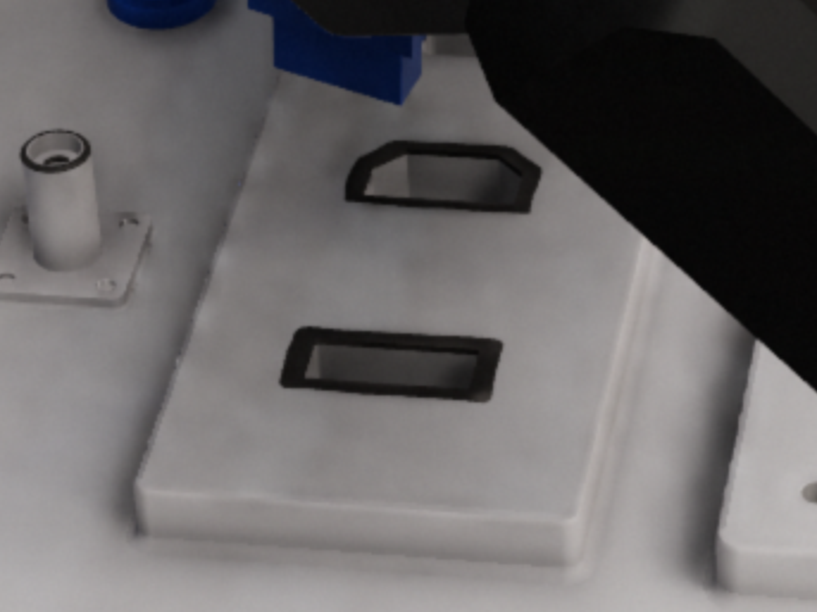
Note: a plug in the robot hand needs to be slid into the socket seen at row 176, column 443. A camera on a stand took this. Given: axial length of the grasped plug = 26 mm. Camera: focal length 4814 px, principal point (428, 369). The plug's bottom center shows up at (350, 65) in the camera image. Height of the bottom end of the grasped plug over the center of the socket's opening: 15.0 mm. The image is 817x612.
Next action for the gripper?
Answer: Tilt the plug's tail end 3 degrees to the left and 8 degrees further from the camera, pivoting on its bottom. Shift the plug 10.1 mm to the right and 3.0 mm nearer to the camera. Then guide it straight in.
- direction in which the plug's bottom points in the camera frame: [-0.01, 0.69, 0.72]
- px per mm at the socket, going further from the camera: 4.9
